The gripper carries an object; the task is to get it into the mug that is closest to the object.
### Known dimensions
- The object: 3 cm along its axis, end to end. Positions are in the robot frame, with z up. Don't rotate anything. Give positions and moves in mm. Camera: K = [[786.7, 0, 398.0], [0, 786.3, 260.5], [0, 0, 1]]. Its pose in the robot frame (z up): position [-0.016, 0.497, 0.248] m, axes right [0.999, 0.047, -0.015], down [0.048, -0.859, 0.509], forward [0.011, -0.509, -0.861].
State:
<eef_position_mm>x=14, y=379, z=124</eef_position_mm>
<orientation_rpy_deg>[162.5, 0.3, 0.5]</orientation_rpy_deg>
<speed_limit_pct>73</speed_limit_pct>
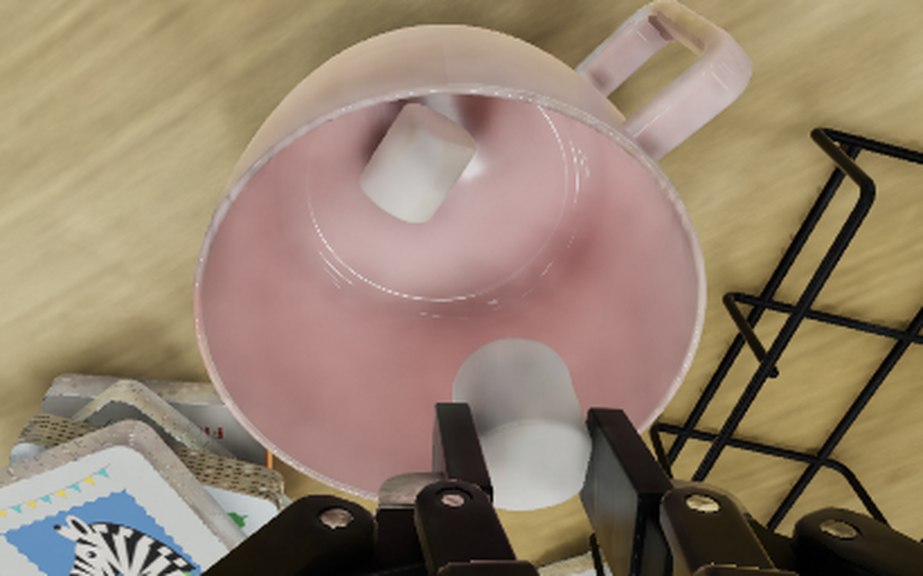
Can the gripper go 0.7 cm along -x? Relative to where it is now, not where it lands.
x=-7, y=0, z=0
